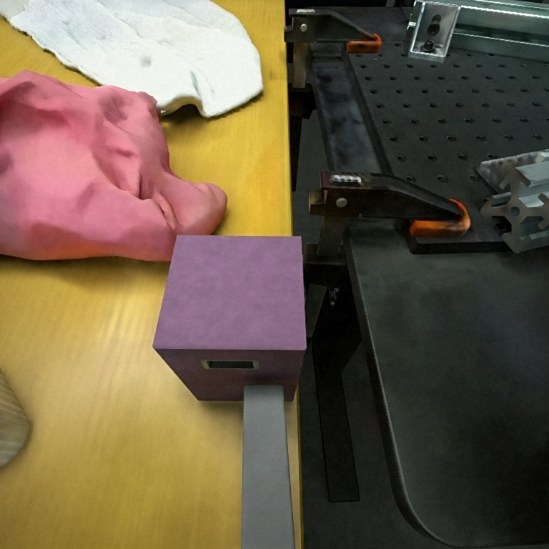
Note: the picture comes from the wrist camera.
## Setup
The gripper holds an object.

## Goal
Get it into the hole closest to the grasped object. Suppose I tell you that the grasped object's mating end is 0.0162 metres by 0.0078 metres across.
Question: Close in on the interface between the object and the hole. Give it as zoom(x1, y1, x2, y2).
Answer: zoom(160, 309, 400, 549)
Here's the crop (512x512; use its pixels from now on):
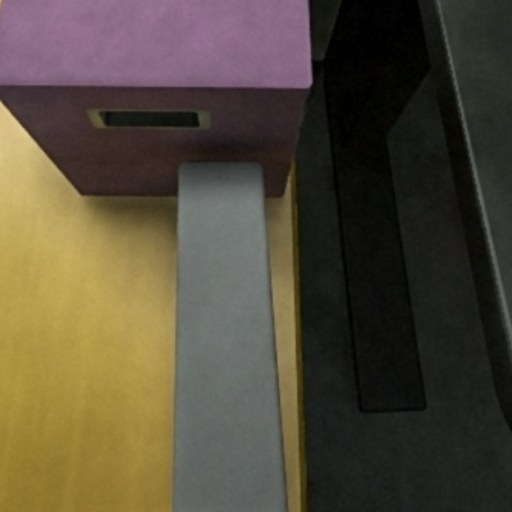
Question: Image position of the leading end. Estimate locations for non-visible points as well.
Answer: (220, 167)
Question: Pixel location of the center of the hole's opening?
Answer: (150, 119)
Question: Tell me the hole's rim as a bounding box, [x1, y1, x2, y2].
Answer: [97, 110, 199, 127]
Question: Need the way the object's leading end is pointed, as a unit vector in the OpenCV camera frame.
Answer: [-0.05, -0.65, 0.76]
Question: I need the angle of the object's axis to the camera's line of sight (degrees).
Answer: 60°
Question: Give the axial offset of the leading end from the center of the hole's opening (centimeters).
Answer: 0.3 cm
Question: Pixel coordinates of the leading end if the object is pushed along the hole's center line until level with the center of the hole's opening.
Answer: (220, 150)
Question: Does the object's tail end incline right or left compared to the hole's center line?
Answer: right
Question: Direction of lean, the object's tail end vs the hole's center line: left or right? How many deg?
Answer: right, 2°
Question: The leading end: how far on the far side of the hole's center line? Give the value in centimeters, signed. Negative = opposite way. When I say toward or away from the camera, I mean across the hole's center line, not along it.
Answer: 1.8
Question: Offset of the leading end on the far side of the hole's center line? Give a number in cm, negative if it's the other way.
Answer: 1.8
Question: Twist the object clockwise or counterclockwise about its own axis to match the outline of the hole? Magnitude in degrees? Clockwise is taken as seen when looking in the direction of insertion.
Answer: clockwise, 3°
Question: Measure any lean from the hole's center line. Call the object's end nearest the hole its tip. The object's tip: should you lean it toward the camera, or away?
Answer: toward
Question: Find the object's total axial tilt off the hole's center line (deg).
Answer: 16°
